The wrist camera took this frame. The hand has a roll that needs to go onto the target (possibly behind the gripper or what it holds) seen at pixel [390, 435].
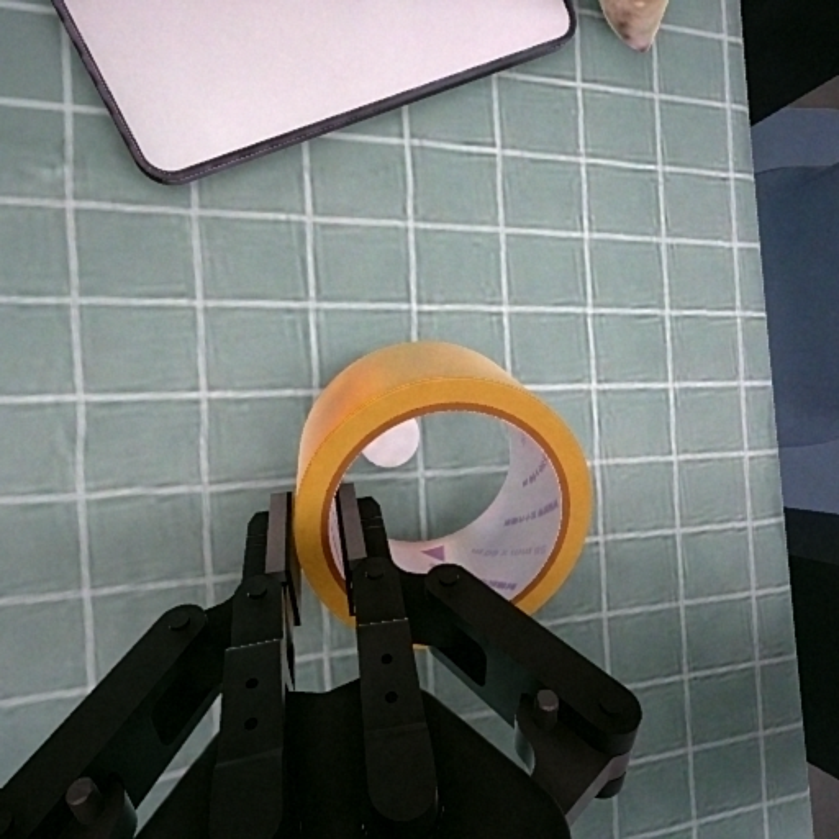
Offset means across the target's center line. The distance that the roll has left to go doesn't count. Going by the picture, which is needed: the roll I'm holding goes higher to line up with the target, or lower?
higher
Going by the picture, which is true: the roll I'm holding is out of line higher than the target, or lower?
lower
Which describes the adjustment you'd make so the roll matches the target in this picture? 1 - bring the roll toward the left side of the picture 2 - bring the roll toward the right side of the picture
1
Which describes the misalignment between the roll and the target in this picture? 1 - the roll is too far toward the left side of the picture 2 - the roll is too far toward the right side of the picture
2
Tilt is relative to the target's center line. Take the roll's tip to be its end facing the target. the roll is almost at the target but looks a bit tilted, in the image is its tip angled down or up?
its tip is angled up.
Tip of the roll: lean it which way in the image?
Left
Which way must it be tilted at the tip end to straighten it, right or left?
left
